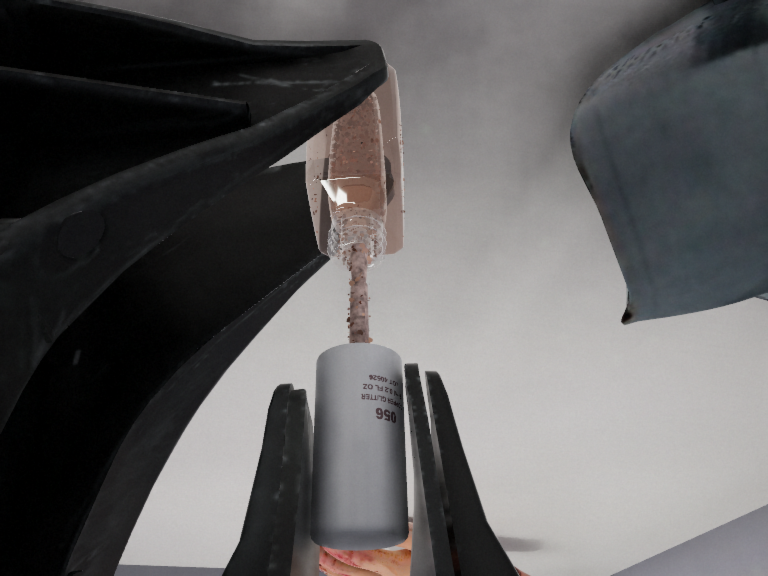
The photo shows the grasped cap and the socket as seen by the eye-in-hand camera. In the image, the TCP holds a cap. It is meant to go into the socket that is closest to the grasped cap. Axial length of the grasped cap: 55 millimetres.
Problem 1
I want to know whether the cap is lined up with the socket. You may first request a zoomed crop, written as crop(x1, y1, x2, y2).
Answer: crop(250, 210, 450, 410)
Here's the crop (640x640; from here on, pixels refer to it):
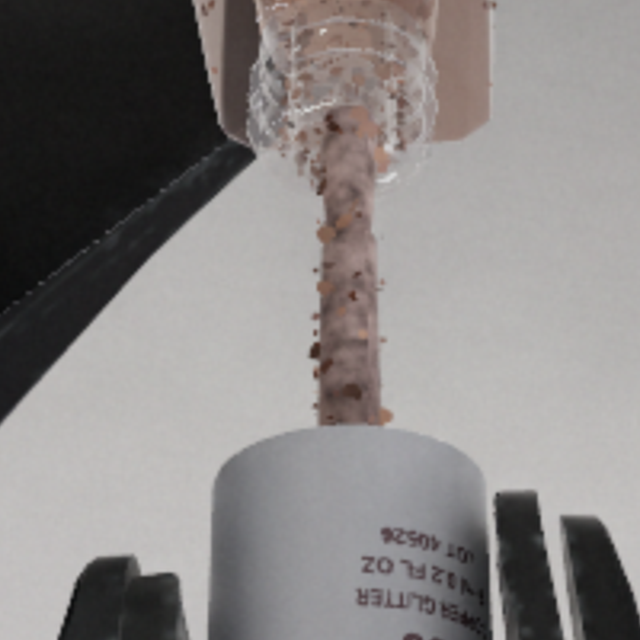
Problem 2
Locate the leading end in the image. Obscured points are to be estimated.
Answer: [350, 110]
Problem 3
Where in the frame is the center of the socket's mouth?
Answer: [342, 155]
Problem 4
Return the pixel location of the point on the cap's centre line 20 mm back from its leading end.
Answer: [350, 402]
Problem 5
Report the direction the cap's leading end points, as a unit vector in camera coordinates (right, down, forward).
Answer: [-0.02, -0.84, 0.54]
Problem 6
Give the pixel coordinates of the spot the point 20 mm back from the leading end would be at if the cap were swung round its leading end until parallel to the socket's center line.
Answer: [353, 390]
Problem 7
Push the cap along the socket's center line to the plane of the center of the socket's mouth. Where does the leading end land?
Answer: [350, 98]
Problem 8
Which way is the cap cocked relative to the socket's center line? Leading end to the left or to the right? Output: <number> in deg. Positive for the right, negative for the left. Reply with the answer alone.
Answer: 0
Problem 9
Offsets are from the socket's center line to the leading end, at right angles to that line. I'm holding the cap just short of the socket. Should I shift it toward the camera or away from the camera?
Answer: I should shift it away from the camera.
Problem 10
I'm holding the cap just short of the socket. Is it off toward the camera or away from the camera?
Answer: It's off toward the camera.
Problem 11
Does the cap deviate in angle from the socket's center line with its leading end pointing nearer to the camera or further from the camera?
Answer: Nearer
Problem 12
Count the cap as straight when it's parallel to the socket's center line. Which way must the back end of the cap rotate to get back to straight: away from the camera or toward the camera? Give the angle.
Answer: Toward the camera, 4°
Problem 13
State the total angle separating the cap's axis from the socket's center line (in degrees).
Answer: 4
